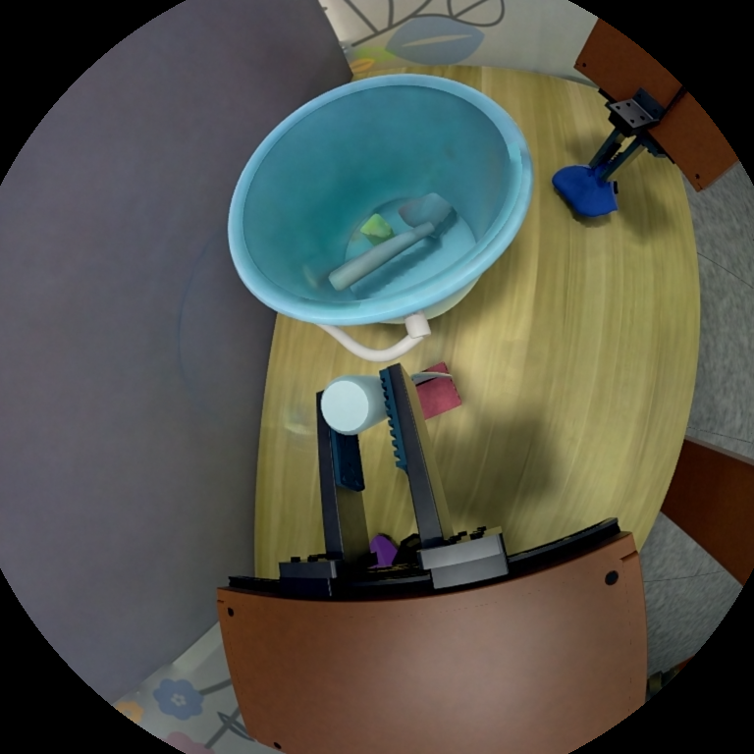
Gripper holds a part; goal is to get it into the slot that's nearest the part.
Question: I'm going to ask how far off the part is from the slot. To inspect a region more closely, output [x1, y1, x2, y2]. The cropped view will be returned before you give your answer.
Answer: [360, 340, 460, 440]
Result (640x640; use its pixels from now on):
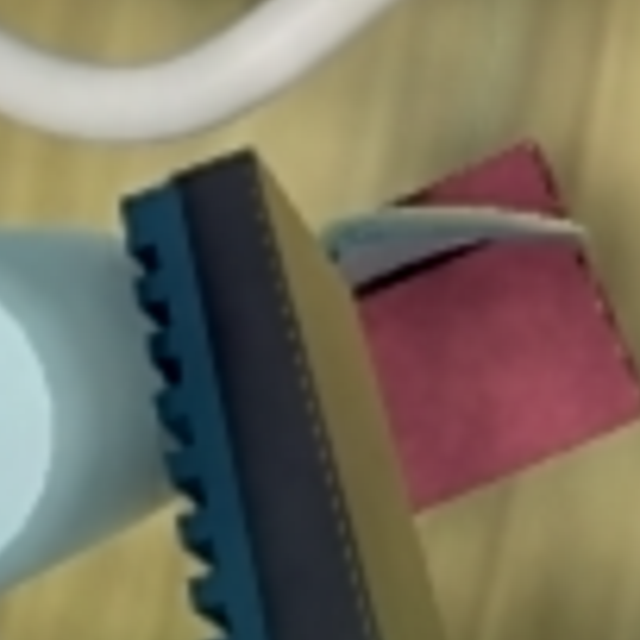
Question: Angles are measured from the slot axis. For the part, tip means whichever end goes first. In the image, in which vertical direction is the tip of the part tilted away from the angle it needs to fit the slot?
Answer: Down
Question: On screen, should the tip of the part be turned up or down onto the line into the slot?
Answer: up
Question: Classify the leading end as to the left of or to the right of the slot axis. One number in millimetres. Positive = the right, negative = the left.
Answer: +1.6
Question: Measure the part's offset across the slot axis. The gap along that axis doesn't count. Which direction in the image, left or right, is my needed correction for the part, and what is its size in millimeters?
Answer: Left, 1.6 mm
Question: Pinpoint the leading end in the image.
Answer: (372, 272)
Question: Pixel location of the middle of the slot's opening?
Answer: (362, 276)
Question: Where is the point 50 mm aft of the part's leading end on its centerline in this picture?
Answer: (318, 278)
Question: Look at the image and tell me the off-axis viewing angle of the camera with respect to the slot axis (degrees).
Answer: 9°
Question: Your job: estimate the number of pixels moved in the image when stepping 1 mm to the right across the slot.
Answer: 6.1
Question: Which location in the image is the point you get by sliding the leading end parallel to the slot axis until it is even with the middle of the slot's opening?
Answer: (372, 272)
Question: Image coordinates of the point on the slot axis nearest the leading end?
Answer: (362, 276)
